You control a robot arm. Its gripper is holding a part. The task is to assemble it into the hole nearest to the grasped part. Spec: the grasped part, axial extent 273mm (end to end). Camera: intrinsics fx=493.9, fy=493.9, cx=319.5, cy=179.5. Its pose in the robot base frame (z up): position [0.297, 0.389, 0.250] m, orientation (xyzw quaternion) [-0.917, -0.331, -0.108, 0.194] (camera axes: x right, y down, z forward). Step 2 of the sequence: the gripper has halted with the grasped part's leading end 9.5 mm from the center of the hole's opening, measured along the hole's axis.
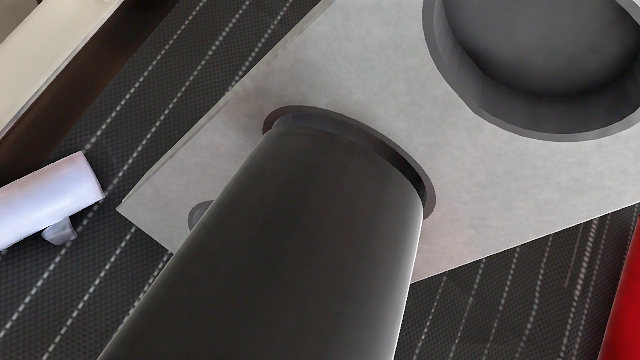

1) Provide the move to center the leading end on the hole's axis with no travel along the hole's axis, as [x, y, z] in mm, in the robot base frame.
[1.2, -1.2, -3.7]

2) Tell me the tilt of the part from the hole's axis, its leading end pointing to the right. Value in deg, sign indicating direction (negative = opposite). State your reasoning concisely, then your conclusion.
Leading end at (341, 183)
30 mm back along its center line: (298, 276)
If it were straight, that would be at (302, 279)
The difference has a component of 3.8 px to the left
At about 4.89 px/mm, that's 3.8 / 4.89 = 0.8 mm
Its back end leans asin(0.8 / 30) = 2° that way, so its leading end points to the right
Answer: +2

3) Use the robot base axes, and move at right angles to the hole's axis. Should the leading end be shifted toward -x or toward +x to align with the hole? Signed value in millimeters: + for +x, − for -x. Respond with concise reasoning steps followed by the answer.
Move to the right ≈ 0.0 mm, along [0.94, 0.24, 0.23]
Move further from the camera ≈ 4.1 mm, along [0.30, -0.30, -0.90]
x: 0.0 × 0.94 + 4.1 × 0.3 = 1.2 mm
Answer: +1.2

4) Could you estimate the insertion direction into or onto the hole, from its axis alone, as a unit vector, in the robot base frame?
[-0.14, 0.92, -0.36]

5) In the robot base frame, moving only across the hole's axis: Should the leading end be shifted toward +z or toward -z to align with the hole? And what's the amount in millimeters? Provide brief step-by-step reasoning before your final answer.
Move to the right ≈ 0.0 mm, along [0.94, 0.24, 0.23]
Move further from the camera ≈ 4.1 mm, along [0.30, -0.30, -0.90]
z: 0.0 × 0.23 + 4.1 × -0.9 = -3.7 mm
Answer: -z, 3.7 mm

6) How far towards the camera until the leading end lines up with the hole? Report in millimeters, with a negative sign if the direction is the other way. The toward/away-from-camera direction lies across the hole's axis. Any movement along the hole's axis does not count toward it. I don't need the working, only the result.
-4.1

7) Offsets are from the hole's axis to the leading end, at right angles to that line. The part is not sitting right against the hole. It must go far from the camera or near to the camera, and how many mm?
Far from the camera, by 4.1 mm.
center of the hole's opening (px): (346, 170)
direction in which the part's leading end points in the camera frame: [0.32, -0.63, 0.71]
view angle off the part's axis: 44°
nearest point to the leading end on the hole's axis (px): (336, 194)
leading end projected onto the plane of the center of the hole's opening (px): (350, 160)
